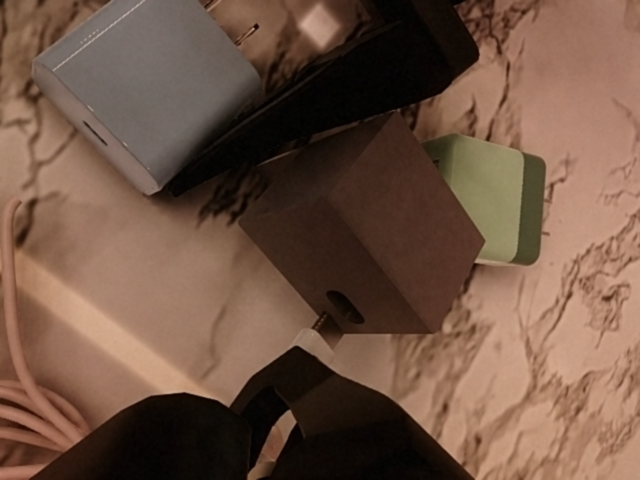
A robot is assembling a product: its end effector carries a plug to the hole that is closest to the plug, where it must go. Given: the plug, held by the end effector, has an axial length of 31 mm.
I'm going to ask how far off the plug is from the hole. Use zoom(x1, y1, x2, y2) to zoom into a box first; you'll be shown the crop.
zoom(280, 270, 380, 370)
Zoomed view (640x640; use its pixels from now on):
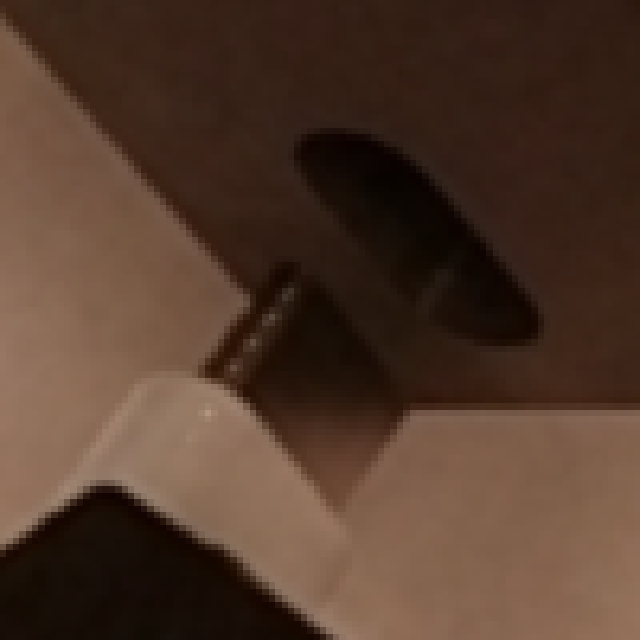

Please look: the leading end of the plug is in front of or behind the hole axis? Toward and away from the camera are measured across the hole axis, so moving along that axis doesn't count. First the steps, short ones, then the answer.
Leading end at (342, 338), hole at (417, 240)
Gap along the axis ≈ 1.4 mm
Pushed straight in, it lands at (361, 310)
Its miss has a component of 89.6 px away from the viewer
Scale that way ≈ 11.78 px/mm
Offset = 89.6 / 11.78 = 7.6 mm
Answer: Behind

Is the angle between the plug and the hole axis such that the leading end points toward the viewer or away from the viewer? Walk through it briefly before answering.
Leading end at (342, 338)
10 mm back along its center line: (212, 527)
If it were straight, that would be at (208, 539)
The difference has a component of 10.7 px toward the viewer
At about 10.14 px/mm, that's 10.7 / 10.14 = 1.1 mm
Its rear end leans asin(1.1 / 10) = 6° that way, so its leading end points away from the viewer
Answer: Away

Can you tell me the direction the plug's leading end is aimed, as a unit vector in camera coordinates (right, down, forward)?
[0.50, -0.62, 0.61]

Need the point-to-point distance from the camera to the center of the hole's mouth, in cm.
13.9 cm

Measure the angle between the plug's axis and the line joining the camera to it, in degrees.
58

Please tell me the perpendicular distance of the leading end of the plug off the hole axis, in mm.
7.6
